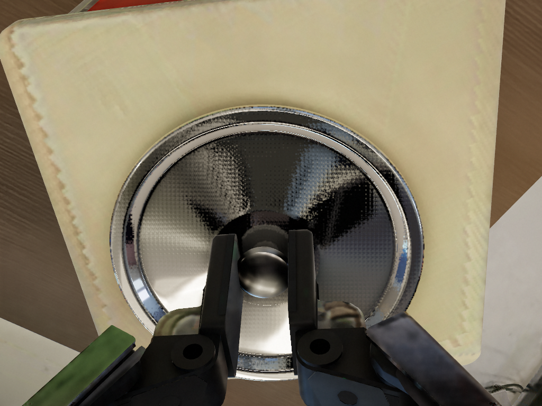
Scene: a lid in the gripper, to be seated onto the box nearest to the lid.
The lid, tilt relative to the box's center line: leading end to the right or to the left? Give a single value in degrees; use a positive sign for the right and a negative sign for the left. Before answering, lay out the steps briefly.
Leading end at (265, 253)
10 mm back along its center line: (264, 269)
If it were straight, that would be at (264, 272)
The difference has a component of 0.5 px to the left
At about 3.27 px/mm, that's 0.5 / 3.27 = 0.2 mm
Its back end leans asin(0.2 / 10) = 1° that way, so its leading end points to the right
Final answer: 1
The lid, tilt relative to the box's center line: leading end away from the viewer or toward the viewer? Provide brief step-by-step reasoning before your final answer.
If it were straight, the lid would be seen about 36° from end-on
It's seen about 30° from end-on
Its back end leans 36 - 30 = 6° toward the viewer, so its leading end points away from the viewer
Final answer: away
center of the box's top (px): (270, 222)
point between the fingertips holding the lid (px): (264, 260)
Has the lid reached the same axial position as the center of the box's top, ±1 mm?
no
